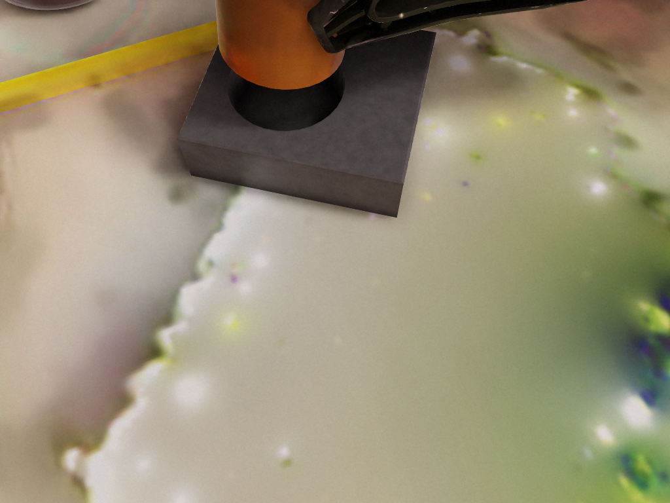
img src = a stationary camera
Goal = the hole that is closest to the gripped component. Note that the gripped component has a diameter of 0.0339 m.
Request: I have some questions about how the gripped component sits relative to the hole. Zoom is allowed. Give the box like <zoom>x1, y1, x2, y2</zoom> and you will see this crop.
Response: <zoom>120, 0, 370, 250</zoom>
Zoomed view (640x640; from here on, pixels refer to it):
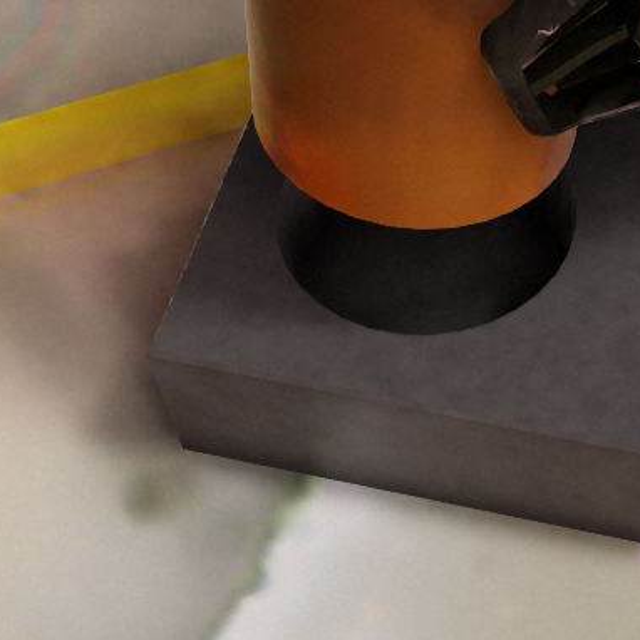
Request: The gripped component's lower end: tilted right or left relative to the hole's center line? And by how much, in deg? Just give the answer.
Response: Left, 6.4°
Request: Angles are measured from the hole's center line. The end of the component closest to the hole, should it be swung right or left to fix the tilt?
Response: It should be swung right.
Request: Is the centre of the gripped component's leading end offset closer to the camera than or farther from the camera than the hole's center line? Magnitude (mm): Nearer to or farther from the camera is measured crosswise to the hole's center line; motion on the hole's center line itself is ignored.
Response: Closer, 0.6 mm
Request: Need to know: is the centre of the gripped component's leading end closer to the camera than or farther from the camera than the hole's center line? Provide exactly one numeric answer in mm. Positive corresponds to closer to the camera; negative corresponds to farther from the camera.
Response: +0.6
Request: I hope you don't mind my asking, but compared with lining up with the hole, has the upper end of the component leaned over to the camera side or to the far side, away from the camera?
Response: Far side
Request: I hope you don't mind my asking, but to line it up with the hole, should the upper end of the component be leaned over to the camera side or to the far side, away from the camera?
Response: Camera side
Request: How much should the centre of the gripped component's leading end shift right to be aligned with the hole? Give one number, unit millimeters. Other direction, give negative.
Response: -0.1
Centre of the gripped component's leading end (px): [416, 108]
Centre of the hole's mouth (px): [426, 212]
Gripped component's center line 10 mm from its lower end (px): [419, 29]
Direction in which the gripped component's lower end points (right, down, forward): [-0.11, 0.48, 0.87]
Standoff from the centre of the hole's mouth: 16.5 mm
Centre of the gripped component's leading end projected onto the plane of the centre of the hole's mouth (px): [427, 216]
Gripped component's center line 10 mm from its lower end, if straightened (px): [408, 33]
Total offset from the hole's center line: 0.6 mm
